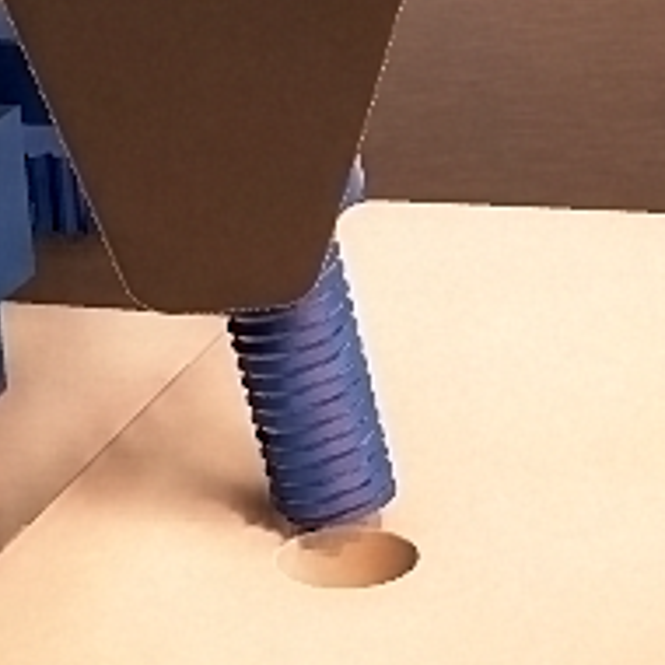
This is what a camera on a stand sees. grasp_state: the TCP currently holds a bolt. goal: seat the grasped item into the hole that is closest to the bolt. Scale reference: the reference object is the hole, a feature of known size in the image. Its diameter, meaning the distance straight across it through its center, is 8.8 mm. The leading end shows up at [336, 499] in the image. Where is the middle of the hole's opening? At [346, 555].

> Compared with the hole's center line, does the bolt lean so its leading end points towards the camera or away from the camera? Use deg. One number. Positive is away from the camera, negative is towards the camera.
3
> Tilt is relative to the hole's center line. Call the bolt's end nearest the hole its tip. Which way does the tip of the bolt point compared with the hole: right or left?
Right
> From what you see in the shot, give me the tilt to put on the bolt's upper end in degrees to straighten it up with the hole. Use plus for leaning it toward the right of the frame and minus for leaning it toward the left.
11°
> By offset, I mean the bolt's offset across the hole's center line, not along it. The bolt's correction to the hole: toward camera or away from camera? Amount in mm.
Toward camera, 5.0 mm.
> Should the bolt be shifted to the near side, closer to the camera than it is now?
Yes
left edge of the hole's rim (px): [276, 558]
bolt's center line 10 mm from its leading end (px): [301, 362]
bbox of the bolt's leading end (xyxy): [276, 468, 397, 530]
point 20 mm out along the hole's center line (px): [338, 256]
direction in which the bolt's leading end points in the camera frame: [0.28, 0.84, 0.47]
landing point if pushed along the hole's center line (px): [336, 523]
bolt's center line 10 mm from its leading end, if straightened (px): [332, 356]
